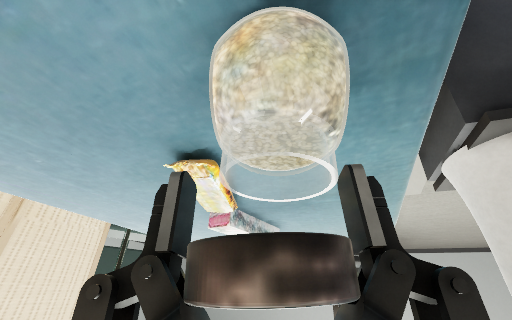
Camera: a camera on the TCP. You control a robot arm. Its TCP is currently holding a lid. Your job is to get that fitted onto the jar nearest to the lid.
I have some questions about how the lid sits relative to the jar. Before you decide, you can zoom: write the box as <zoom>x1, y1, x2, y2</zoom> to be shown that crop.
<zoom>160, 10, 470, 320</zoom>
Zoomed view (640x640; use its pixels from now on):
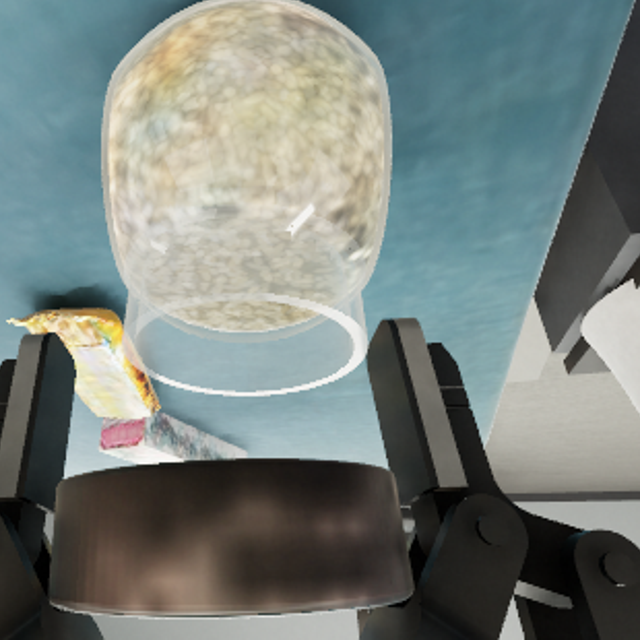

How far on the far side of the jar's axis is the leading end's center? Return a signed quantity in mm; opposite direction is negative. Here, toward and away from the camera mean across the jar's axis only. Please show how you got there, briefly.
Leading end at (223, 483), jar at (242, 354)
Gap along the axis ≈ 32.8 mm
Pushed straight on, it lands at (226, 338)
Its miss has a component of 16.1 px nearer to the camera
Scale that way ≈ 1.74 px/mm
Offset = 16.1 / 1.74 = 9.3 mm
So: -9.3

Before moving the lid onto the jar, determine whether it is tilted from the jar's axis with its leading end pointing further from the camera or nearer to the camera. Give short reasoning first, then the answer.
If it were straight, the lid would be seen about 80° from end-on
It's seen about 84° from end-on
Its back end leans 84 - 80 = 4° further from the camera, so its leading end points nearer to the camera
So: Nearer

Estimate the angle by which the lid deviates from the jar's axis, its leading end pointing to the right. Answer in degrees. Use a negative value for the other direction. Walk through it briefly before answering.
Leading end at (223, 483)
10 mm back along its center line: (226, 537)
If it were straight, that would be at (222, 537)
The difference has a component of 3.3 px to the right
At about 5.15 px/mm, that's 3.3 / 5.15 = 0.6 mm
Its back end leans asin(0.6 / 10) = 3° that way, so its leading end points to the left
So: -3

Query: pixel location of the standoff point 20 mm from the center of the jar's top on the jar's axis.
(242, 433)

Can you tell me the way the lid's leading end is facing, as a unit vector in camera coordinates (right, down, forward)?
[-0.03, -0.90, 0.43]

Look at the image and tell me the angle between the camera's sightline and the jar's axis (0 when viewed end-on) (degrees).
66 degrees

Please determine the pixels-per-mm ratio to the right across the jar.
4.0

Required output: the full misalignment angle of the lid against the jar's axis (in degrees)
5 degrees
